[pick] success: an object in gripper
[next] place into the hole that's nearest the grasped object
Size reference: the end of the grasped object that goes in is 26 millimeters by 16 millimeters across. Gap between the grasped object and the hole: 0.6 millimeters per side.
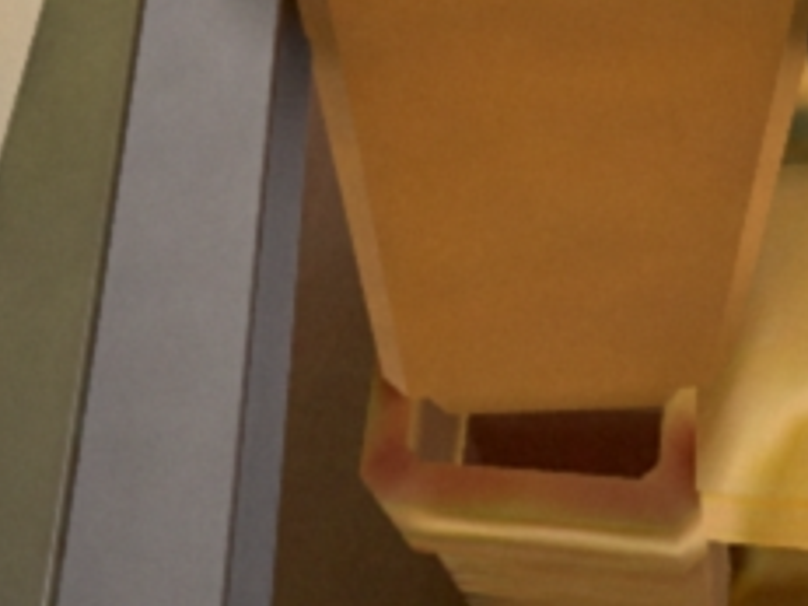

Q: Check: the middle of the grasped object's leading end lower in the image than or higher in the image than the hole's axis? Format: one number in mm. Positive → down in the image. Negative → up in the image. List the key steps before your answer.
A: Leading end at (553, 333), hole at (538, 389)
Gap along the axis ≈ 6.4 mm
Pushed straight in, it lands at (558, 349)
Its miss has a component of 40.2 px up in the image
Scale that way ≈ 9.35 px/mm
Offset = 40.2 / 9.35 = 4.3 mm
Answer: -4.3
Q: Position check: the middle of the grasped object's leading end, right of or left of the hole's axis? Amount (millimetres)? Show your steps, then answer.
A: Leading end at (553, 333), hole at (538, 389)
Gap along the axis ≈ 6.4 mm
Pushed straight in, it lands at (558, 349)
Its miss has a component of 19.3 px right
Scale that way ≈ 9.3 px/mm
Offset = 19.3 / 9.3 = 2.1 mm
Answer: right, 2.1 mm
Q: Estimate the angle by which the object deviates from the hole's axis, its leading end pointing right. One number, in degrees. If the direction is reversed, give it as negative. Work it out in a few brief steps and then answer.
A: Leading end at (553, 333)
50 mm back along its center line: (555, 181)
If it were straight, that would be at (508, 184)
The difference has a component of 46.2 px right
At about 11.36 px/mm, that's 46.2 / 11.36 = 4.1 mm
Its rear end leans asin(4.1 / 50) = 5° that way, so its leading end points left
Answer: -5
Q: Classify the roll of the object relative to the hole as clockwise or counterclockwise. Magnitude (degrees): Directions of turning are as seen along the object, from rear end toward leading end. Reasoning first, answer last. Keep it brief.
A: Across its leading end, its midline runs from (430, 338) to (676, 329)
Matched to the hole, that would run from (431, 321) to (676, 345)
So it's rolled about 8° counterclockwise
Answer: counterclockwise, 8 degrees
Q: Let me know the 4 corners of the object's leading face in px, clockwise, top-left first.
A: (429, 263), (672, 254), (681, 405), (431, 415)
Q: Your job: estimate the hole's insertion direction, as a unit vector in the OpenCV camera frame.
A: [0.06, 0.47, 0.88]
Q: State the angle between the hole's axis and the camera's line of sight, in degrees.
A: 14 degrees
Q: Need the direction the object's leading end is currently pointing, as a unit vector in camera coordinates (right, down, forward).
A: [-0.02, 0.48, 0.88]
